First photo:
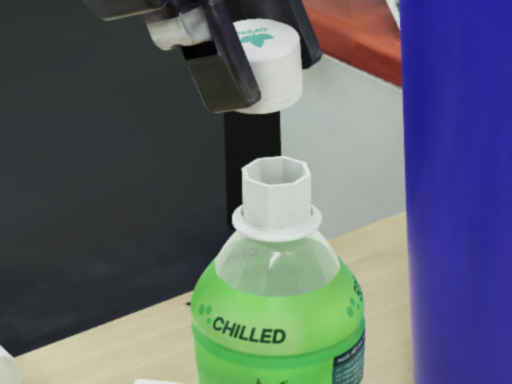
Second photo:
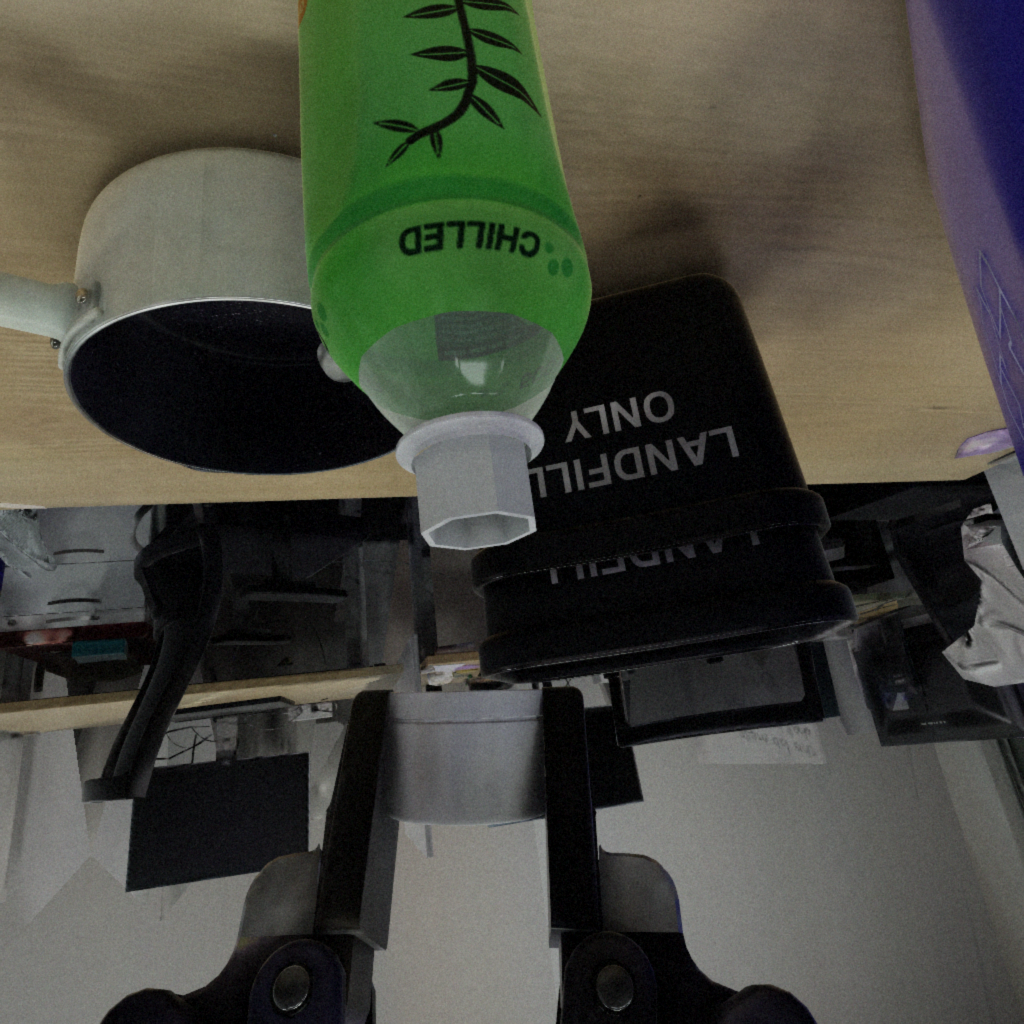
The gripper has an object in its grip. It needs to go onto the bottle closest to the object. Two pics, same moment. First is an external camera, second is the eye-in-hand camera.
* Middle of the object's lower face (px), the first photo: (258, 91)
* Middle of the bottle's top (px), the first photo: (276, 171)
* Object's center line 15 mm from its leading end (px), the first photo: (257, 53)
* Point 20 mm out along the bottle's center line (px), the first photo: (275, 119)
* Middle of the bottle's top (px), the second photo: (480, 532)
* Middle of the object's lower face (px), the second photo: (469, 690)
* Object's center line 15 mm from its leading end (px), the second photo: (469, 776)
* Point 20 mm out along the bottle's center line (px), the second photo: (491, 628)
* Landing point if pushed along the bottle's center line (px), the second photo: (453, 531)
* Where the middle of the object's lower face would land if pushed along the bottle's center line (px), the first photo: (260, 174)
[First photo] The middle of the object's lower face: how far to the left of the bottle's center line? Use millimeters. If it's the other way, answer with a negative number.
5.6
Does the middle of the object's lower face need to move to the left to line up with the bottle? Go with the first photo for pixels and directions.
No
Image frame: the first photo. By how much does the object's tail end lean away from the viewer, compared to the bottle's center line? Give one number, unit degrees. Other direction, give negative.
-7
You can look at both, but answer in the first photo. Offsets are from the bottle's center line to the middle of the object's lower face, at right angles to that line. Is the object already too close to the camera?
Yes
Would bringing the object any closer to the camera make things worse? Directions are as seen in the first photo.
Yes
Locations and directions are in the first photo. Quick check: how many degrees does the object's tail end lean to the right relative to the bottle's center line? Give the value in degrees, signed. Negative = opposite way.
-1
